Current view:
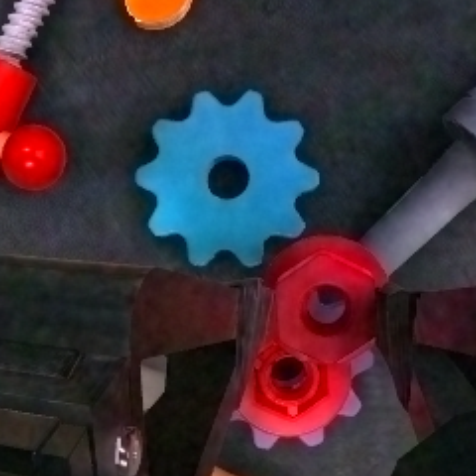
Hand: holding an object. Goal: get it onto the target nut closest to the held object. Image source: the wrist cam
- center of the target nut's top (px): [289, 378]
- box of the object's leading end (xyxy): [260, 235, 391, 363]
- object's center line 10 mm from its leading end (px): [326, 308]
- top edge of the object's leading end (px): [325, 235]
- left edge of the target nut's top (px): [225, 378]
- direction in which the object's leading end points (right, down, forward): [0.04, -0.10, 0.99]
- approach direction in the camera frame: [-0.08, -0.01, 1.00]
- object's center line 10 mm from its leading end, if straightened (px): [330, 304]
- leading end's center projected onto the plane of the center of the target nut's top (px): [323, 299]
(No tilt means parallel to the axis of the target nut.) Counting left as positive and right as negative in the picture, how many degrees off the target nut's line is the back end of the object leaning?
6°
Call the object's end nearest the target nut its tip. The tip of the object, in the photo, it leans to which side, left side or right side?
right
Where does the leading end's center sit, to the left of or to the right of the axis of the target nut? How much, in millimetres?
right, 9 mm
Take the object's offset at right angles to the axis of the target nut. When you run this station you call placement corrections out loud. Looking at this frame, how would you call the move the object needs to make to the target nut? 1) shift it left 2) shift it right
1
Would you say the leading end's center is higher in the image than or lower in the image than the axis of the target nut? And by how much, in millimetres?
higher, 22 mm
